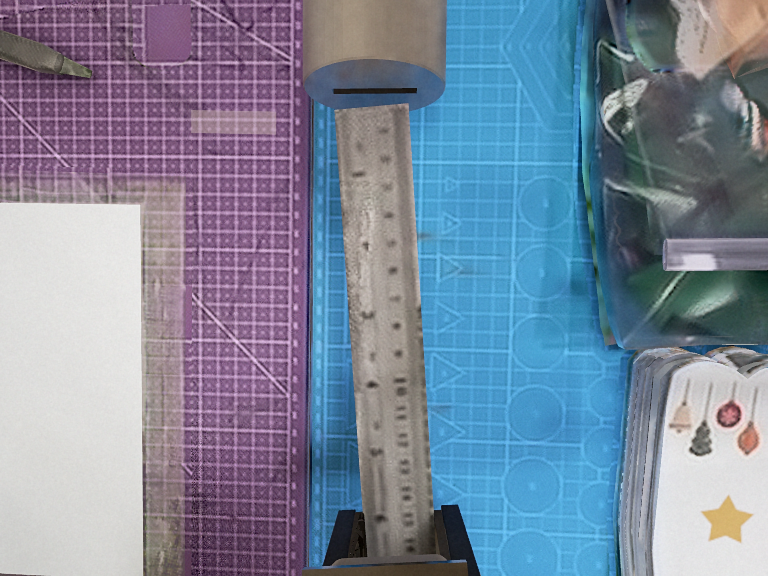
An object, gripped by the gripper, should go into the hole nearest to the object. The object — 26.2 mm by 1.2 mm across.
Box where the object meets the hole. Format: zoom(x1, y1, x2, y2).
zoom(110, 0, 470, 360)
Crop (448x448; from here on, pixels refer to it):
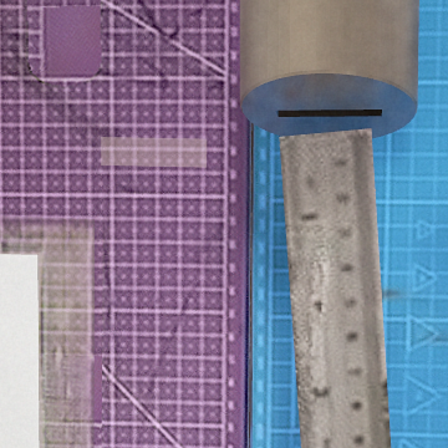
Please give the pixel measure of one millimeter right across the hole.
3.5
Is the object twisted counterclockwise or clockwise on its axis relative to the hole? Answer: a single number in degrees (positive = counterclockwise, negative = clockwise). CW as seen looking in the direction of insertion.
1.3
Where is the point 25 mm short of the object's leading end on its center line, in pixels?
(331, 222)
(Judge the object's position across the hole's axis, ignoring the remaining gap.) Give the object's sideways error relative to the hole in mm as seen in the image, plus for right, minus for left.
-1.0 mm
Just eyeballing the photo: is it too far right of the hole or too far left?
It's too far left.
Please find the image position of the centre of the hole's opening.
(329, 113)
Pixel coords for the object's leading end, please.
(325, 133)
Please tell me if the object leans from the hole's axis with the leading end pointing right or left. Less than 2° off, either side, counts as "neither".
Left
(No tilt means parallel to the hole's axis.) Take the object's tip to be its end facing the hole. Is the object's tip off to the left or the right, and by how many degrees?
The left, 4.3°
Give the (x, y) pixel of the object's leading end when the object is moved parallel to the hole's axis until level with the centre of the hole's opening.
(325, 113)
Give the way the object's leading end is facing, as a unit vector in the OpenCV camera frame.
[-0.07, -1.00, -0.05]
